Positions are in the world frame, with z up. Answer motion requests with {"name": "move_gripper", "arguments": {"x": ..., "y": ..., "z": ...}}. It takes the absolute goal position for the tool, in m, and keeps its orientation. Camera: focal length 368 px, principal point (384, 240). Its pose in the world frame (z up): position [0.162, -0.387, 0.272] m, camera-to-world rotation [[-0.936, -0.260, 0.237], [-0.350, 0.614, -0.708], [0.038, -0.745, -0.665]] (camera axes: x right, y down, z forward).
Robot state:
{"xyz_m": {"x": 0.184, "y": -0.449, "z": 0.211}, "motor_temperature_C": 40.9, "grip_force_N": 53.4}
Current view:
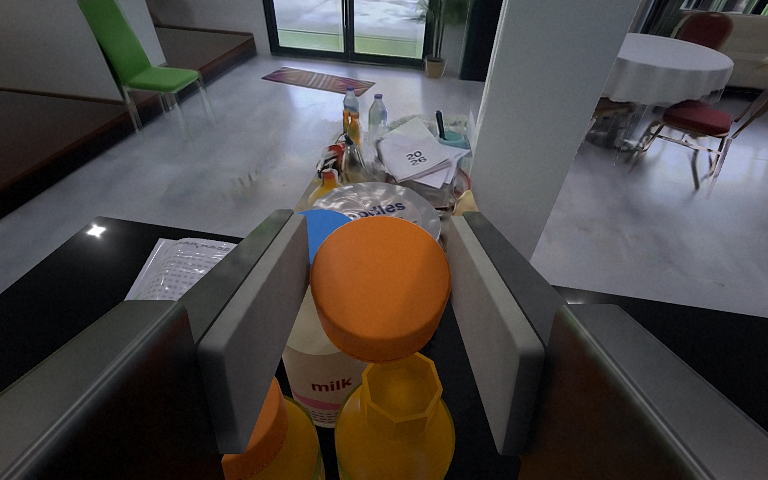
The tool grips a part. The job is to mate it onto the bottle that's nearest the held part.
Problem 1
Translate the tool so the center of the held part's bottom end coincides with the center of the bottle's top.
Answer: {"name": "move_gripper", "arguments": {"x": 0.175, "y": -0.450, "z": 0.172}}
